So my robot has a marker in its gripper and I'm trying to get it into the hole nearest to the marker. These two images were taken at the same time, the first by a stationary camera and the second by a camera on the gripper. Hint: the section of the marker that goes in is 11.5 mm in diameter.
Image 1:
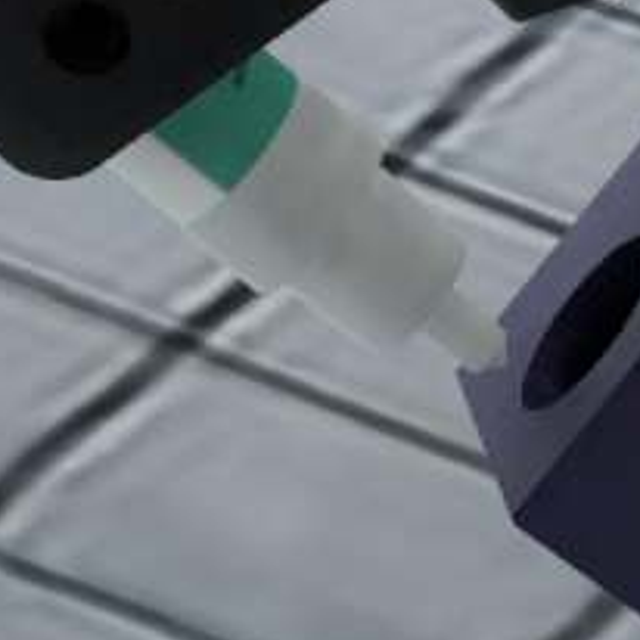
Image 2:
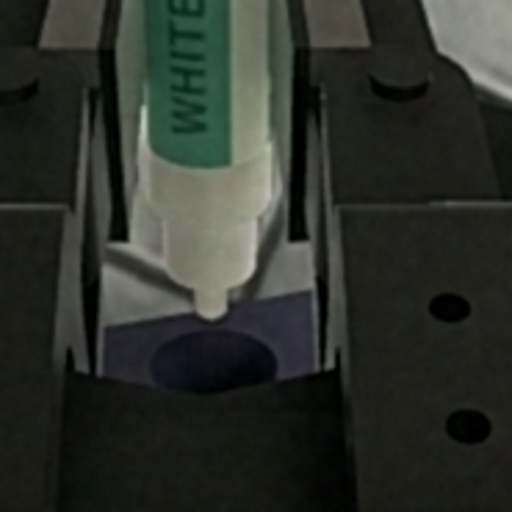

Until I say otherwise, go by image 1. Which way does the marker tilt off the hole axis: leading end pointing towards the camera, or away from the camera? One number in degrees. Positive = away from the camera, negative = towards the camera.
1

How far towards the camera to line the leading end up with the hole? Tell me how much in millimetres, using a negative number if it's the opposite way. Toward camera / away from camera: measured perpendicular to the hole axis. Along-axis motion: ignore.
2.9

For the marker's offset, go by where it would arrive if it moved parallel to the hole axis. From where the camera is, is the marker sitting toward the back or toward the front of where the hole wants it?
back

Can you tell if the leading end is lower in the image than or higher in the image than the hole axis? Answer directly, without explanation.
lower

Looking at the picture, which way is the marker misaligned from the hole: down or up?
Down
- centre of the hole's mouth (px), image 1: [588, 323]
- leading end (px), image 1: [507, 366]
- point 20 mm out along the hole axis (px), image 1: [381, 172]
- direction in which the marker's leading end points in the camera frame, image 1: [0.75, 0.60, 0.27]
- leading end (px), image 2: [211, 320]
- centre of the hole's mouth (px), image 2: [213, 366]
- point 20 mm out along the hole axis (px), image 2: [211, 231]
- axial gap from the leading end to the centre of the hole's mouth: 2.3 mm
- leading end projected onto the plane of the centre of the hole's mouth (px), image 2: [211, 334]
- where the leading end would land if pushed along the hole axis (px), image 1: [530, 383]

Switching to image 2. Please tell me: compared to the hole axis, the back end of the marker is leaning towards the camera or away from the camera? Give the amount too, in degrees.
3 degrees towards
